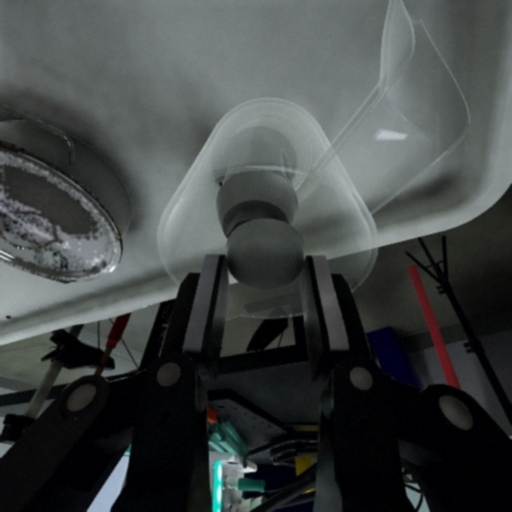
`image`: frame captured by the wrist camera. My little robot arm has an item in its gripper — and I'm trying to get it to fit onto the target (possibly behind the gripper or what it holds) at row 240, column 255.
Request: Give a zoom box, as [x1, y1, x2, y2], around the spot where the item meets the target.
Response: [200, 160, 320, 280]
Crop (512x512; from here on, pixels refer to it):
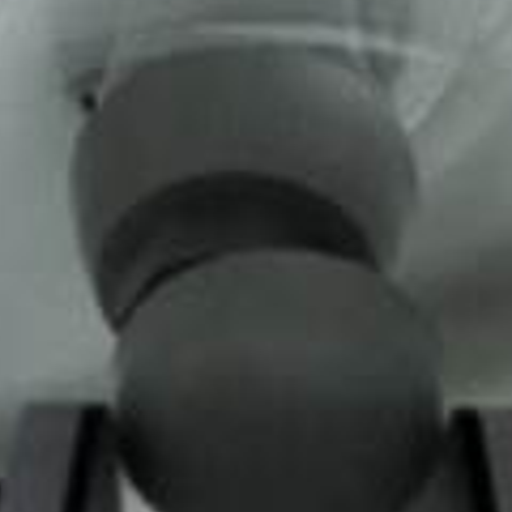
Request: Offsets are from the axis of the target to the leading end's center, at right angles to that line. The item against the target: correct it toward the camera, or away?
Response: away
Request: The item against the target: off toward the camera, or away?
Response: toward the camera
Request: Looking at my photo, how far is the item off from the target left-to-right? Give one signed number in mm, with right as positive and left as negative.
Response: +4.3 mm
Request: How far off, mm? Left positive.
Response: -4.3 mm
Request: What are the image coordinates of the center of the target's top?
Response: x=234, y=343
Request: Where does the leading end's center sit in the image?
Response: x=278, y=383
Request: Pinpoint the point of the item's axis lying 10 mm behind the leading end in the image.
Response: x=277, y=466
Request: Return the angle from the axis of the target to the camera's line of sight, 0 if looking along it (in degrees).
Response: 43°
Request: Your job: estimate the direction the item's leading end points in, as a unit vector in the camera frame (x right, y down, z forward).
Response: [0.03, -0.71, 0.71]
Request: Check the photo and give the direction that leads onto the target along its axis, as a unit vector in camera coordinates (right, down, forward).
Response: [0.04, -0.72, 0.69]
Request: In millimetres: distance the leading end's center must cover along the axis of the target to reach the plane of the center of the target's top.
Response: 10.9 mm
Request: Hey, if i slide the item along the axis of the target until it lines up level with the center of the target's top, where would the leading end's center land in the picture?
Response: x=279, y=304
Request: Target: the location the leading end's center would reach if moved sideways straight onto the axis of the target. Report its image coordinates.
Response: x=230, y=423
